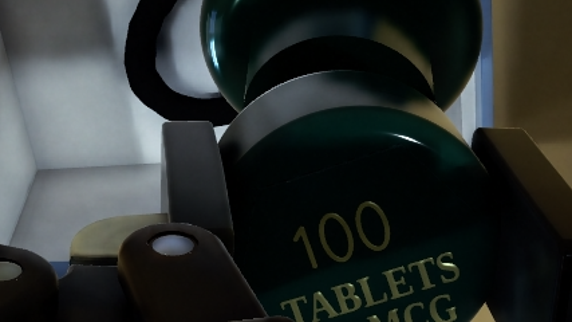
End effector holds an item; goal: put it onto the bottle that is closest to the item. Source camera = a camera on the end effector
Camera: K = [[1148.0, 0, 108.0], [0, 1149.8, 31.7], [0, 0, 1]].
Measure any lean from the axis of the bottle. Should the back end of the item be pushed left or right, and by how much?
Left, 8°

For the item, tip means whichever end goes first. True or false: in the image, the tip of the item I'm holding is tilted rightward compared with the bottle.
False

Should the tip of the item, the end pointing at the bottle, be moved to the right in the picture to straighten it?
Yes

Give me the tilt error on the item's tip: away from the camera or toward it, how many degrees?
Away from the camera, 14°
